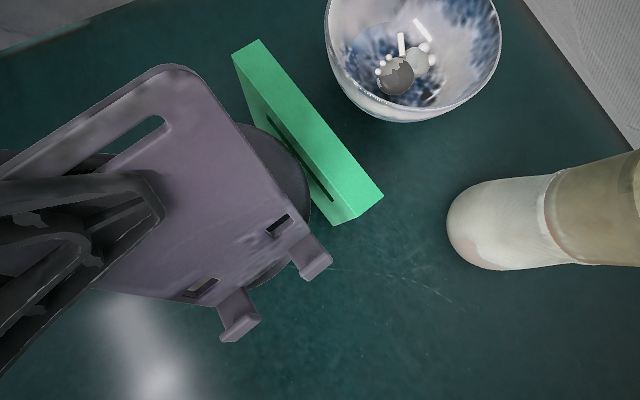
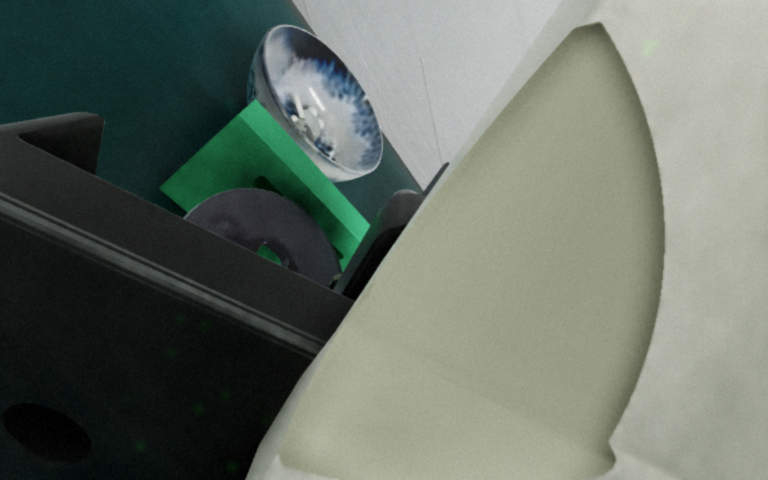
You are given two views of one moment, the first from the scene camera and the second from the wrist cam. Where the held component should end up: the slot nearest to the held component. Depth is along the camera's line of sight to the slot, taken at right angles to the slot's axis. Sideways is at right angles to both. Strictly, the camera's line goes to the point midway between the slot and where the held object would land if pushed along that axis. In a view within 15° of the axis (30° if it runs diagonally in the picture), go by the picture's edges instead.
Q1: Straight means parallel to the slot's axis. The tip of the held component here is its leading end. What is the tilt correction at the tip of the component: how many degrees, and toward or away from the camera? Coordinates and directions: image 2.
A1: 3.7° away from the camera
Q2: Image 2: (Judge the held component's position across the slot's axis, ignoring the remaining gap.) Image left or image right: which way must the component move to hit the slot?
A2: Image left
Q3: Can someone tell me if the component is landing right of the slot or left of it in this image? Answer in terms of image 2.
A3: It's landing right of it.
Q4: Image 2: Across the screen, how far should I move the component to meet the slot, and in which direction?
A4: 3 mm to the left
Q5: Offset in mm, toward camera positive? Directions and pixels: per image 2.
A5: 8 mm
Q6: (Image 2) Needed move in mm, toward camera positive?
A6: -8 mm
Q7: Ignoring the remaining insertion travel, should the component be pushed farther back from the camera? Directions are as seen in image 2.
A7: Yes.
